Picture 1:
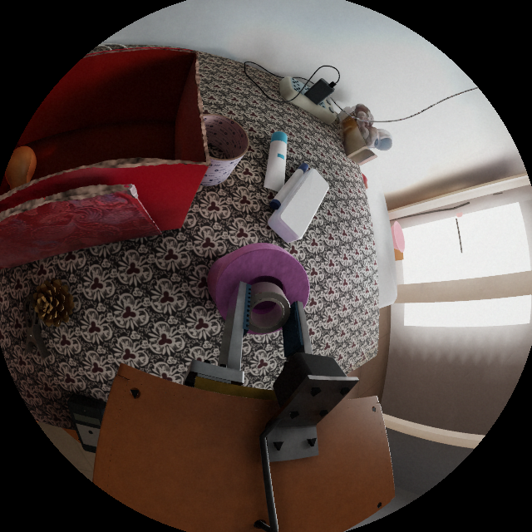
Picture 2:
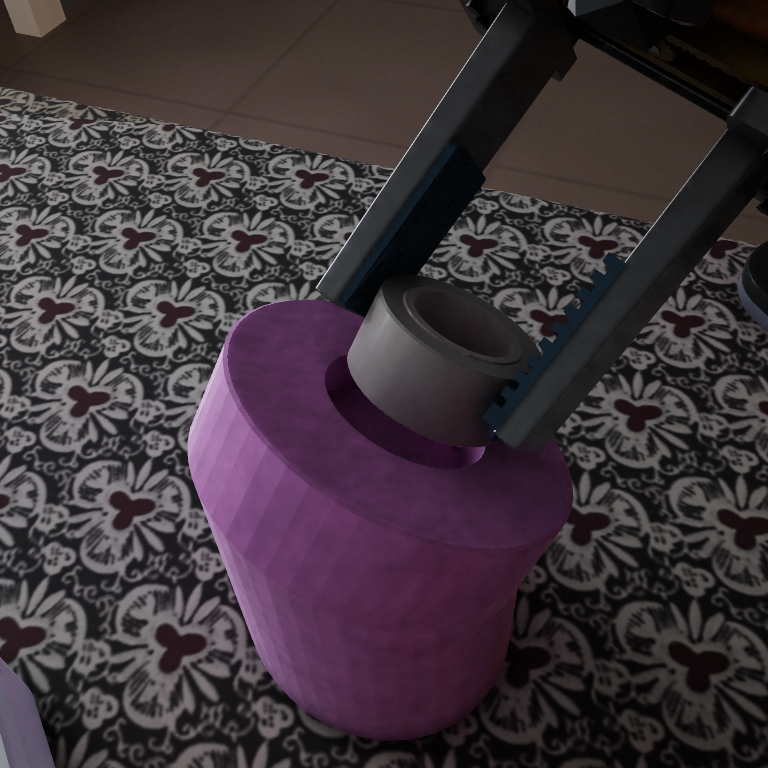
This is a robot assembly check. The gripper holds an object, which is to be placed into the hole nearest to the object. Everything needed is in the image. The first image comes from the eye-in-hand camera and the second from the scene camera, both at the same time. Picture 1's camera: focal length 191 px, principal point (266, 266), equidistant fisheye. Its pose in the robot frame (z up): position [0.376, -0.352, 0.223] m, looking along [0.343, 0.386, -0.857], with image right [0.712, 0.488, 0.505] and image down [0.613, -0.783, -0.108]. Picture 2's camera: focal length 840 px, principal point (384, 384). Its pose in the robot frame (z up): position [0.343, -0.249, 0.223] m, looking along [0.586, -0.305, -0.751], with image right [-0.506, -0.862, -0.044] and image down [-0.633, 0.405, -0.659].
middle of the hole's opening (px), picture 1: (264, 296)
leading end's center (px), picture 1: (262, 302)
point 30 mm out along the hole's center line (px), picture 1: (270, 315)
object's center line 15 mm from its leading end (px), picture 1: (265, 311)
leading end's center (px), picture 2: (426, 390)
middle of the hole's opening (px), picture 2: (406, 407)
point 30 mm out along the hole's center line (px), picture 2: (467, 298)
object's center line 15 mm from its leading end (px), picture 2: (456, 337)
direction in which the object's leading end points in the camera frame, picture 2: [-0.41, 0.78, 0.47]
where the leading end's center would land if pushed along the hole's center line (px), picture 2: (417, 405)
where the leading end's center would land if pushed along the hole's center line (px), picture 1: (261, 300)
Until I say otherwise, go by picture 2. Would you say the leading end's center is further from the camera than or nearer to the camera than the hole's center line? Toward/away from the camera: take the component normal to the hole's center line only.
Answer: further
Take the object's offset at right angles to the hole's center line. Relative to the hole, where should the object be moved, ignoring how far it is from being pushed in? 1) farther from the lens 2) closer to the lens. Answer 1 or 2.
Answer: 2
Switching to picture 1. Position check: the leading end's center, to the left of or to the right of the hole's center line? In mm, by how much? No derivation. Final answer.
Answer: left, 3 mm
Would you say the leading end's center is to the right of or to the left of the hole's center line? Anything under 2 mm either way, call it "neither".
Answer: left
